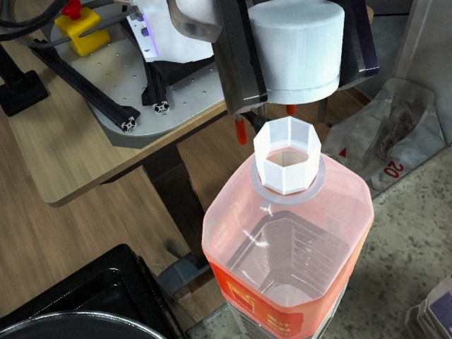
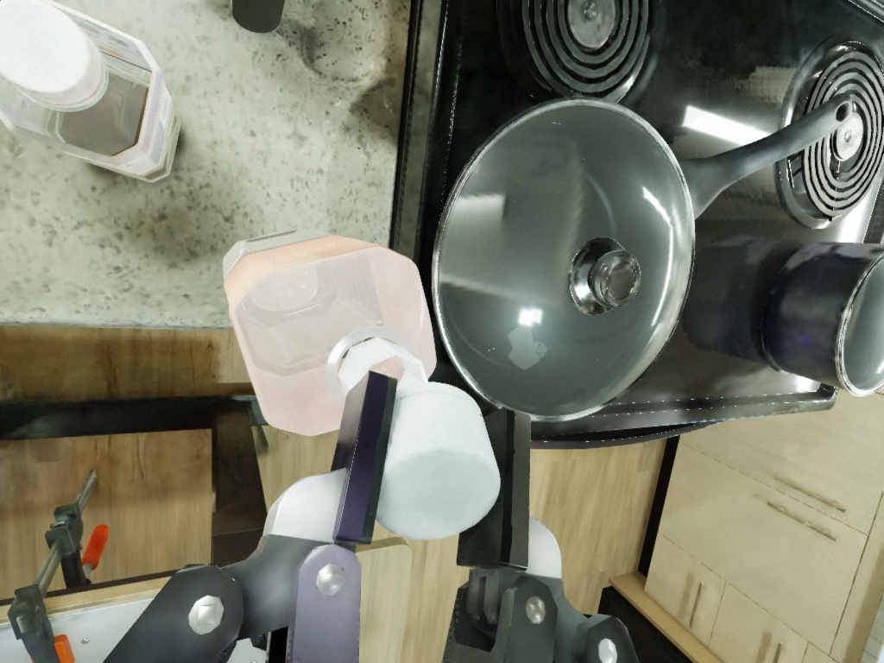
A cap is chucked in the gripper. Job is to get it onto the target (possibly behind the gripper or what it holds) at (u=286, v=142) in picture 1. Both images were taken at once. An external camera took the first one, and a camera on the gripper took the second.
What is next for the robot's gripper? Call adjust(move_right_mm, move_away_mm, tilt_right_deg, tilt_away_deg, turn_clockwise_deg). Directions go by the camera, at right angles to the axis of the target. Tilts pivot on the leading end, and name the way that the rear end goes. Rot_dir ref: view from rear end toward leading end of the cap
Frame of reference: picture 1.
adjust(-1.2, -1.6, -1, -21, 0)
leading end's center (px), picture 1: [290, 82]
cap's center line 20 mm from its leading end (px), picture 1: [291, 21]
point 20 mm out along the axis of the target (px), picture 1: [286, 108]
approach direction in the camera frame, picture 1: [0.13, 0.54, 0.83]
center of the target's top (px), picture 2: [393, 390]
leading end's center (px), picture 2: [424, 430]
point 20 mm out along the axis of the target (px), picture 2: [416, 413]
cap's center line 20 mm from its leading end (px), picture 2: [434, 486]
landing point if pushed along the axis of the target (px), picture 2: [387, 391]
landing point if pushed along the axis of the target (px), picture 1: [289, 139]
